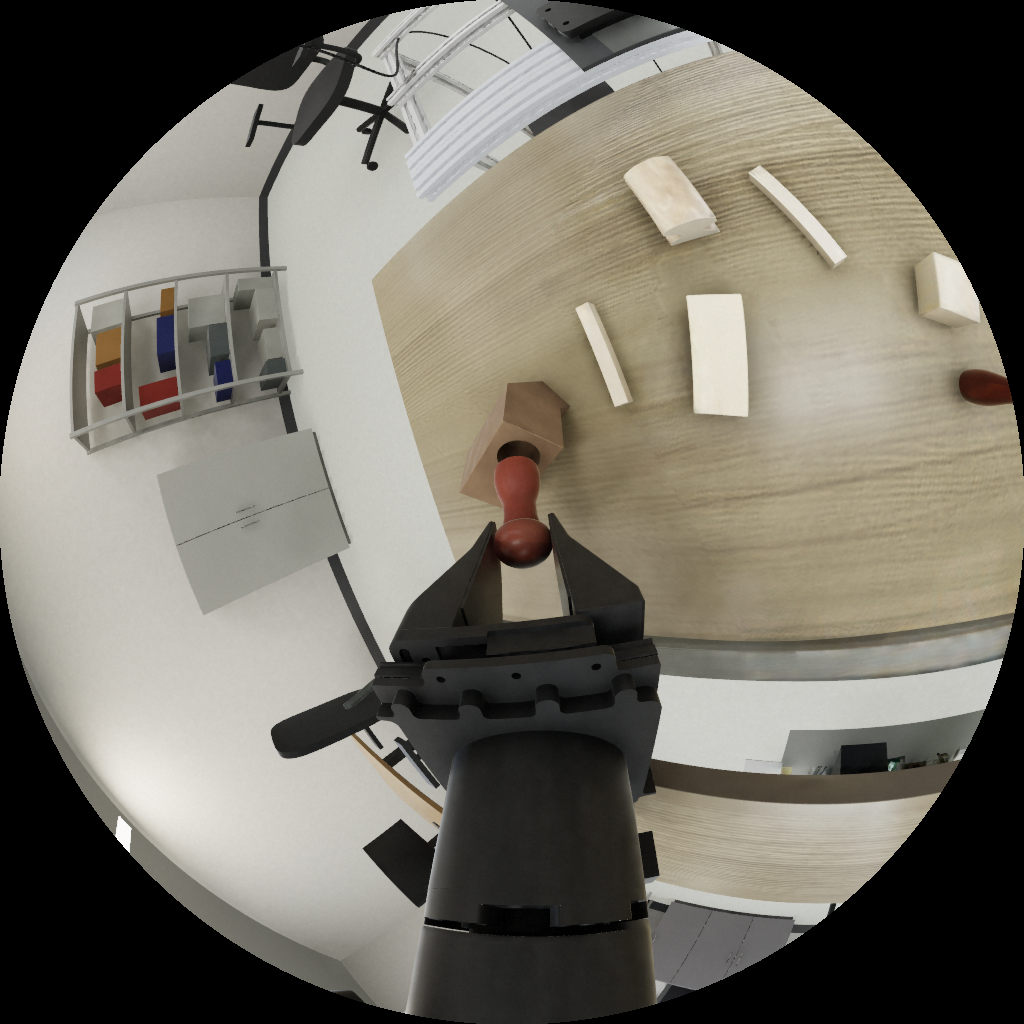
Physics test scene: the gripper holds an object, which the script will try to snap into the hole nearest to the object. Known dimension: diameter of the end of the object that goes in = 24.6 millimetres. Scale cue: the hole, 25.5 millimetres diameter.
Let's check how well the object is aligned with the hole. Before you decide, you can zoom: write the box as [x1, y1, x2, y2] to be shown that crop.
[400, 360, 630, 590]
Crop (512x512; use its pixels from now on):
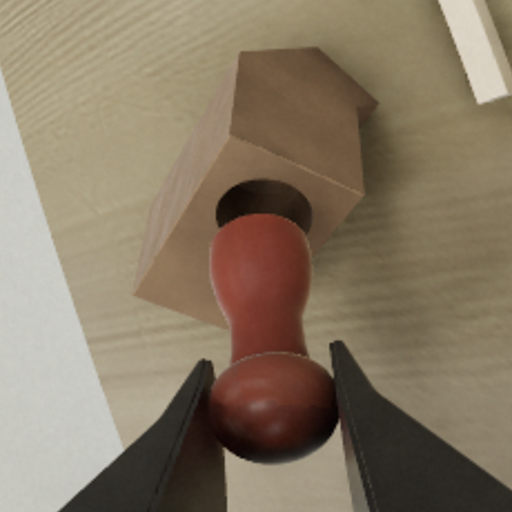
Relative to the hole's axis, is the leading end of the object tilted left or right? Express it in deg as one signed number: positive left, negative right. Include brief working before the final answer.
Leading end at (259, 248)
50 mm back along its center line: (274, 420)
If it were straight, that would be at (248, 420)
The difference has a component of 26.2 px right
At about 4.92 px/mm, that's 26.2 / 4.92 = 5.3 mm
Its tail end leans asin(5.3 / 50) = 6° that way, so its leading end points left
=> +6
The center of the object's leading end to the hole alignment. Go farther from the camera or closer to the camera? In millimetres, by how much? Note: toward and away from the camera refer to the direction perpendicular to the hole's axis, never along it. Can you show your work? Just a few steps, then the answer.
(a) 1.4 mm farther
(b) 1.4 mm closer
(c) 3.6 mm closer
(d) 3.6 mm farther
Leading end at (259, 248), hole at (264, 216)
Gap along the axis ≈ 15.9 mm
Pushed straight in, it lands at (261, 206)
Its miss has a component of 10.3 px closer to the camera
Scale that way ≈ 2.89 px/mm
Offset = 10.3 / 2.89 = 3.6 mm
=> d
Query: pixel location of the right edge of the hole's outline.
(312, 219)
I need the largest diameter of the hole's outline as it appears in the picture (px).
97 px
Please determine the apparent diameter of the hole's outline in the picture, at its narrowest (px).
72 px
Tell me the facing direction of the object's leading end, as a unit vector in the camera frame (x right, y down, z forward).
[-0.06, -0.77, 0.63]
